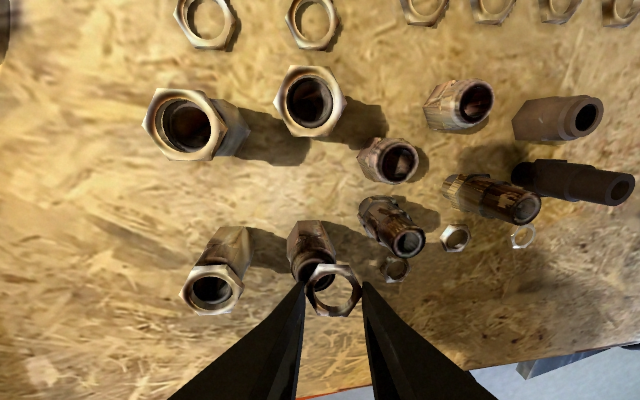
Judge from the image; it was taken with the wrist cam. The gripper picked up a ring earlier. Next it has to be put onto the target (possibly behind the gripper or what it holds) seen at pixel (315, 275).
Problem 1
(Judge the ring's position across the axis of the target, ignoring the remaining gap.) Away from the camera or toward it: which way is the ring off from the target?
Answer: away

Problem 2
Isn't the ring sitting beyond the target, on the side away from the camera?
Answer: Yes

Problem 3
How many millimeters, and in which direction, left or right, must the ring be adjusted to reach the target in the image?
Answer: 7.1 mm, left

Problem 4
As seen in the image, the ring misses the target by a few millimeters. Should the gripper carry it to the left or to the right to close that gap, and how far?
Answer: To the left, 7.1 mm

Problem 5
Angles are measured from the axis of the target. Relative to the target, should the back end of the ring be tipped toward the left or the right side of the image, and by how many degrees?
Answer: Toward the right side, 8.8 degrees

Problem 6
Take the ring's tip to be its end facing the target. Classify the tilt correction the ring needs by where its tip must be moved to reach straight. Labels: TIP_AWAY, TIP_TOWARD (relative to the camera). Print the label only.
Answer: TIP_TOWARD

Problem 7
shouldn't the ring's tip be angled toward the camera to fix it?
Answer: yes

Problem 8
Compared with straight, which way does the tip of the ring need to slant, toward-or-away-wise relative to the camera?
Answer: Toward the camera
